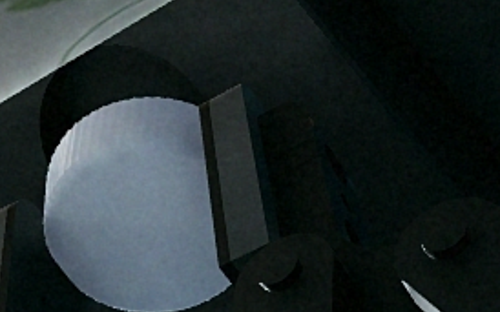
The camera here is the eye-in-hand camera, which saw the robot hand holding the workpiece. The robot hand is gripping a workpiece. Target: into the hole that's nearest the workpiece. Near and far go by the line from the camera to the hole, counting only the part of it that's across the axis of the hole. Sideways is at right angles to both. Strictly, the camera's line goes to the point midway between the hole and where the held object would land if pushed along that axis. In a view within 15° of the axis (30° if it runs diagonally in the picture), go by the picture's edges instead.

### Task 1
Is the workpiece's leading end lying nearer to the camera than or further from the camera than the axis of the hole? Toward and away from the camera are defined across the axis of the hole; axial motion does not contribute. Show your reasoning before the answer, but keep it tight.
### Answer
Leading end at [152, 187], hole at [127, 143]
Gap along the axis ≈ 18.3 mm
Pushed straight in, it lands at [199, 146]
Its miss has a component of 53.8 px nearer to the camera
Scale that way ≈ 5.1 px/mm
Offset = 53.8 / 5.1 = 10.5 mm
=> Nearer
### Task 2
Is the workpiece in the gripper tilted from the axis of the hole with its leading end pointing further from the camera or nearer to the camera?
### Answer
Further
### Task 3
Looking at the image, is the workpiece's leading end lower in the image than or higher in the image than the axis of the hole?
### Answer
Lower
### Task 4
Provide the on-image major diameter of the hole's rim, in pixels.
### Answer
203
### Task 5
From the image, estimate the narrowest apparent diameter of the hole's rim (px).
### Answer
167
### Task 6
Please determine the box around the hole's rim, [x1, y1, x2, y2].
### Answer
[39, 45, 221, 235]
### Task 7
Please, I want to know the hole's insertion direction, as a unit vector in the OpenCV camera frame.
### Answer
[0.40, -0.40, 0.82]
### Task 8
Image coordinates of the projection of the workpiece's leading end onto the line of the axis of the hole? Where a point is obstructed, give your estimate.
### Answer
[75, 183]
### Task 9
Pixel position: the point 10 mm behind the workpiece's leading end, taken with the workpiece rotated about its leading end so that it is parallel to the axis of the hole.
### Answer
[122, 213]
